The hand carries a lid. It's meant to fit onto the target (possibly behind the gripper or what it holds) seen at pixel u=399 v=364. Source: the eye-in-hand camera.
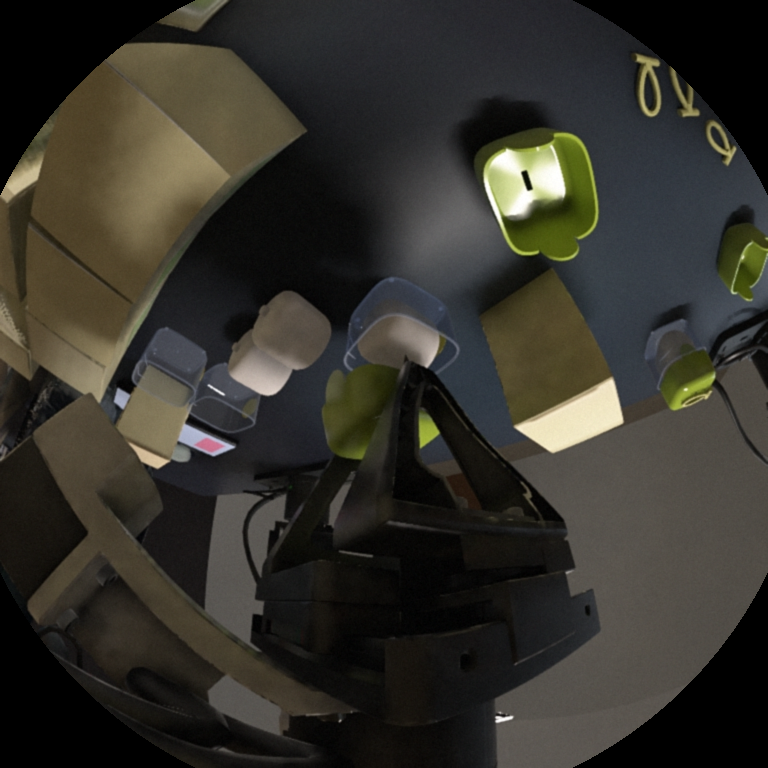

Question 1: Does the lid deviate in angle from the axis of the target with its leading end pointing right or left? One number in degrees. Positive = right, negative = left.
-12

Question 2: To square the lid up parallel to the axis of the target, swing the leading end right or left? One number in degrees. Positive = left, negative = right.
-12

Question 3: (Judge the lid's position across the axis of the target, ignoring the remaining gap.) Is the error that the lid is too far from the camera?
Yes

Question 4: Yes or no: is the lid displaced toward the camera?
No

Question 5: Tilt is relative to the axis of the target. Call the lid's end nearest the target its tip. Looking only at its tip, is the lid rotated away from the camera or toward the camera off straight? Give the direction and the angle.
Away from the camera, 3°

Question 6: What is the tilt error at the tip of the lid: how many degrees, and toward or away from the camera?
3° away from the camera

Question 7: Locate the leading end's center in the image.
(375, 384)

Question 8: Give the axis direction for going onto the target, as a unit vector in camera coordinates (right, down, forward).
[0.00, -0.82, 0.57]

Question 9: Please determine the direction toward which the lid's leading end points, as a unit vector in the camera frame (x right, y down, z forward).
[-0.20, -0.77, 0.60]

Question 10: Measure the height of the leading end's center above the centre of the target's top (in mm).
7.4

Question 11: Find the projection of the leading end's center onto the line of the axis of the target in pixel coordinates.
(399, 377)

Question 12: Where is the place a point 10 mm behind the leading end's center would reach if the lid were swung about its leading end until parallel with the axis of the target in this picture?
(375, 403)

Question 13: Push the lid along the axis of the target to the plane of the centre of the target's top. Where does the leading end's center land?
(375, 372)
